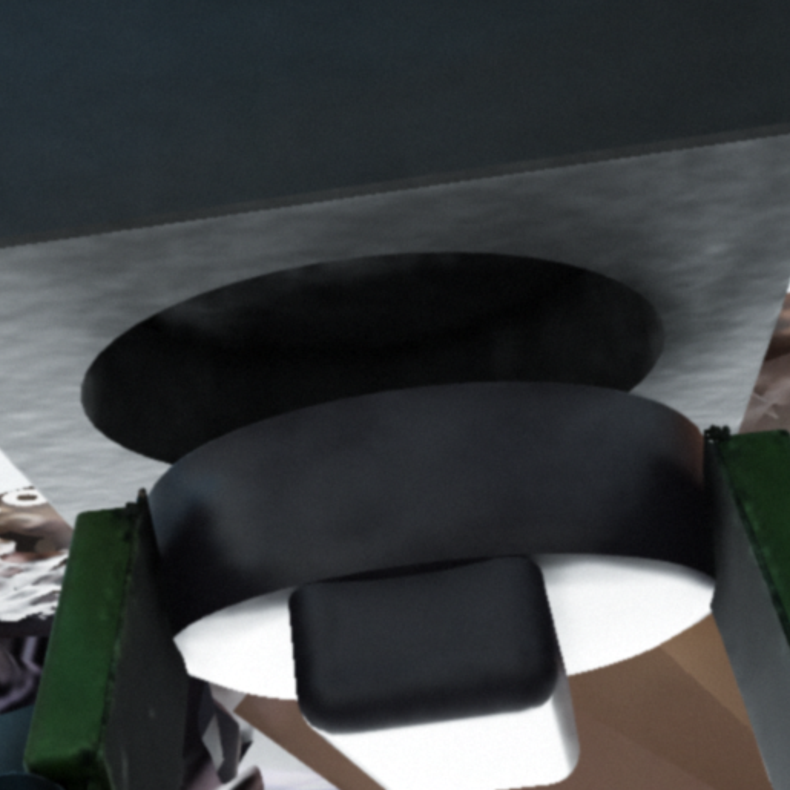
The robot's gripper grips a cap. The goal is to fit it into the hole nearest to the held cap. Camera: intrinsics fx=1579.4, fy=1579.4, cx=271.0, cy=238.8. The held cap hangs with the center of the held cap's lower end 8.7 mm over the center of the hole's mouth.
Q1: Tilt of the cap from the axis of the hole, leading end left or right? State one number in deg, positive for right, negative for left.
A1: 0
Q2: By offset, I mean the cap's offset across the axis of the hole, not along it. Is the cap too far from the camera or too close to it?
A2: Too far from the camera, by 10.5 mm.
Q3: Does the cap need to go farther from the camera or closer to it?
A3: Closer to the camera, by 10.5 mm.
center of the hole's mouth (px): (372, 383)
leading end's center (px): (423, 485)
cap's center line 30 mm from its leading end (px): (459, 763)
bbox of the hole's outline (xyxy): [80, 251, 662, 478]
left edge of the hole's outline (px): (87, 417)
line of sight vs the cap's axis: 72°
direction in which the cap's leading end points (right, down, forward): [-0.08, -0.89, 0.45]
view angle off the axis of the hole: 69°
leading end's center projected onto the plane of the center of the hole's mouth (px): (413, 412)
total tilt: 0°
